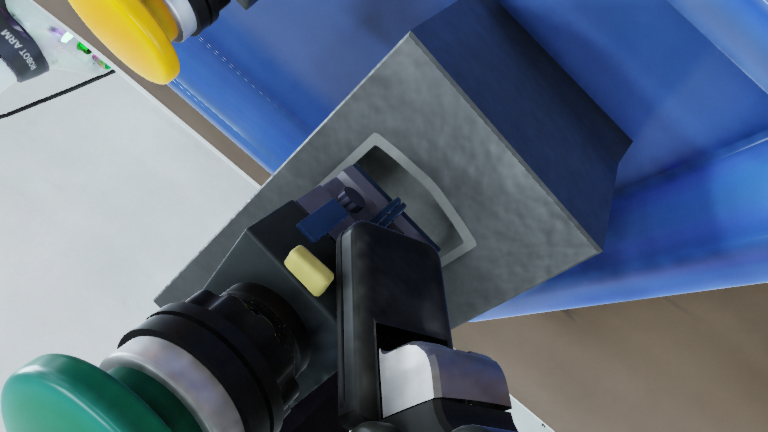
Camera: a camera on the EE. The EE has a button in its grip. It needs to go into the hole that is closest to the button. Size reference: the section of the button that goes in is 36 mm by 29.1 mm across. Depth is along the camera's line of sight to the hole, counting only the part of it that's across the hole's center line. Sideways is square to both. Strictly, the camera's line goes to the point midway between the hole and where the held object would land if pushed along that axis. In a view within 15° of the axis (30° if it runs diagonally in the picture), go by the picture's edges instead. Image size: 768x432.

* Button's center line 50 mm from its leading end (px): (224, 366)

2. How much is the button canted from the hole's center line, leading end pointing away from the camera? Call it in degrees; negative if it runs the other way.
1

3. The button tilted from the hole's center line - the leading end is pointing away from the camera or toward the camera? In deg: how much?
Away, 1 deg

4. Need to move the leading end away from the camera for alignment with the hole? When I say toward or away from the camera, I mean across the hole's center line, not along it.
Yes

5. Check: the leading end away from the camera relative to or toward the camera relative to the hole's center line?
Toward
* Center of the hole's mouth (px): (376, 227)

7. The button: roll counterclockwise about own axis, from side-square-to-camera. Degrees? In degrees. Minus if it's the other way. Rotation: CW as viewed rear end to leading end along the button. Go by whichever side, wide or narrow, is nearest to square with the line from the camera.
3
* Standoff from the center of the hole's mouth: 13.1 mm
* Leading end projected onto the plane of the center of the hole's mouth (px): (385, 215)
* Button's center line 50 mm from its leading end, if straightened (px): (243, 388)

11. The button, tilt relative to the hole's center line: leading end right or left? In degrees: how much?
Right, 6 deg

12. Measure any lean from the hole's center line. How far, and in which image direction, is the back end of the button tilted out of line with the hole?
6° to the left
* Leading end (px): (364, 241)
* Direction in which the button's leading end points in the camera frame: [0.46, -0.40, 0.79]

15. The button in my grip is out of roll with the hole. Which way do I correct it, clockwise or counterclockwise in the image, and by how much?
Clockwise, by 7°.

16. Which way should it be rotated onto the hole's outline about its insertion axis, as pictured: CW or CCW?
CW

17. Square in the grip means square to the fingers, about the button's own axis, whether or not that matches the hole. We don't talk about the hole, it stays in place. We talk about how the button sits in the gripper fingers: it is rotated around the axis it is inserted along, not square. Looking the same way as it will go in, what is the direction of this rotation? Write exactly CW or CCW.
CCW

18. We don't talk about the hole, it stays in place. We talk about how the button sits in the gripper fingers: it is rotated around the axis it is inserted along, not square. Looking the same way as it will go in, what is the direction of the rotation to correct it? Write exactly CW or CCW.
CW
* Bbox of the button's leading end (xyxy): [299, 166, 439, 308]
